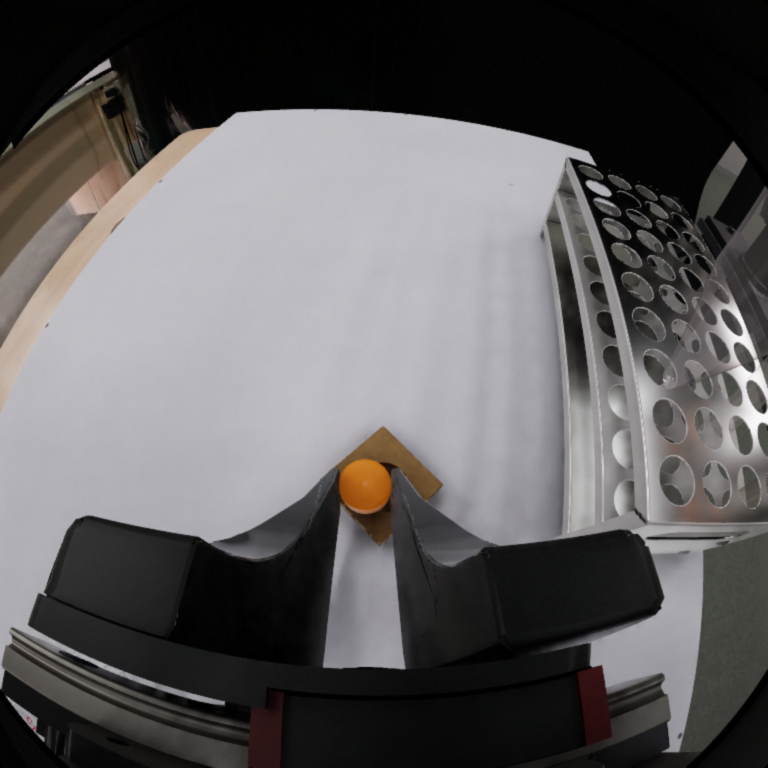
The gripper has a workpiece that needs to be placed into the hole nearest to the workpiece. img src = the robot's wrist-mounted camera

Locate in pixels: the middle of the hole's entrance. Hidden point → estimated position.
(383, 487)

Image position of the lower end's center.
(365, 489)

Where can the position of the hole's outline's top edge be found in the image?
(383, 462)

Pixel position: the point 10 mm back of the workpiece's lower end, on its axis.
(364, 484)

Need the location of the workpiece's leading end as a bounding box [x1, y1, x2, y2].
[340, 465, 390, 514]

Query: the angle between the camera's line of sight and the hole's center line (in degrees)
13

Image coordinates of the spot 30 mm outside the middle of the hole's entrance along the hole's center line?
(385, 468)

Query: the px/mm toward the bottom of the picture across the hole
2.2

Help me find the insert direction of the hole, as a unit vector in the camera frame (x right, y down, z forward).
[-0.03, 0.49, 0.87]

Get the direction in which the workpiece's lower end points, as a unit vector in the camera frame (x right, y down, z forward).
[-0.01, 0.47, 0.88]

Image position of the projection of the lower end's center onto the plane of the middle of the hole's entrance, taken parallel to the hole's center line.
(365, 493)

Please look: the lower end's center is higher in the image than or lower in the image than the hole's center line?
lower
